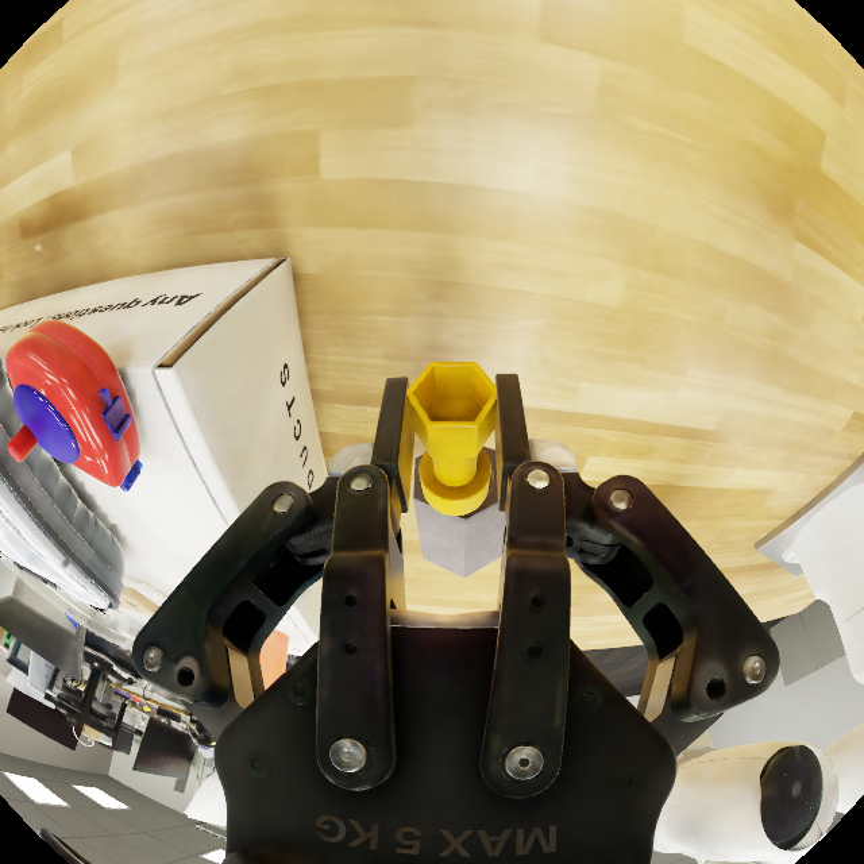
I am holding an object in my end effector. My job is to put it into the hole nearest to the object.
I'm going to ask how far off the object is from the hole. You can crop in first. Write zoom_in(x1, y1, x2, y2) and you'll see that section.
zoom_in(250, 330, 570, 650)
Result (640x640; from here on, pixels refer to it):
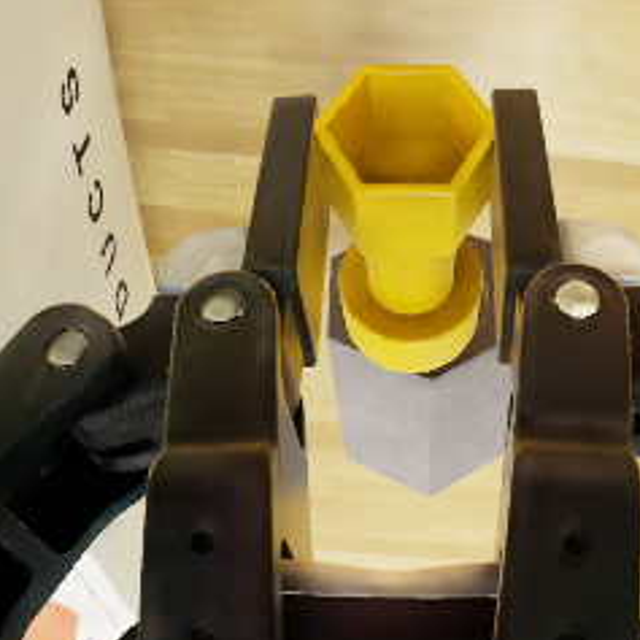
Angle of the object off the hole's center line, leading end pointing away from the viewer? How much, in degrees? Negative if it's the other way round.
16
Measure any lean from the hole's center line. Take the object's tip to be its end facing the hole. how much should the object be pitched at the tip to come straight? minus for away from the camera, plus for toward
+16°
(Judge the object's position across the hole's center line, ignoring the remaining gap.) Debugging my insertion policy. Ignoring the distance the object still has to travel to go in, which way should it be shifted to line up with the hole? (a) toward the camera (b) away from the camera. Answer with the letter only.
b
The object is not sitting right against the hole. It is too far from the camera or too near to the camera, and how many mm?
Too near to the camera, by 13 mm.
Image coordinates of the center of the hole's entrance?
(424, 291)
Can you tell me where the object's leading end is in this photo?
(411, 312)
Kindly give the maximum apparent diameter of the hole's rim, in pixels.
126
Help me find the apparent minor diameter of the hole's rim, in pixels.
94
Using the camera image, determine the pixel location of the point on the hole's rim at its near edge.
(426, 341)
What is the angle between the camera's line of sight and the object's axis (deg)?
25
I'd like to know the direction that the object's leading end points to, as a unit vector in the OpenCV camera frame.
[0.06, 0.54, 0.84]
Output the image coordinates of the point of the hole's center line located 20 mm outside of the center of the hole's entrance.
(424, 230)
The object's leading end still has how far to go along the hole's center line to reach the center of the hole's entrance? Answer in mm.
7 mm
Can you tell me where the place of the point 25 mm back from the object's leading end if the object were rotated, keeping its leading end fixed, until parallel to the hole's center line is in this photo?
(408, 229)
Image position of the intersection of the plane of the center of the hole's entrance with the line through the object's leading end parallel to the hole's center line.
(411, 333)
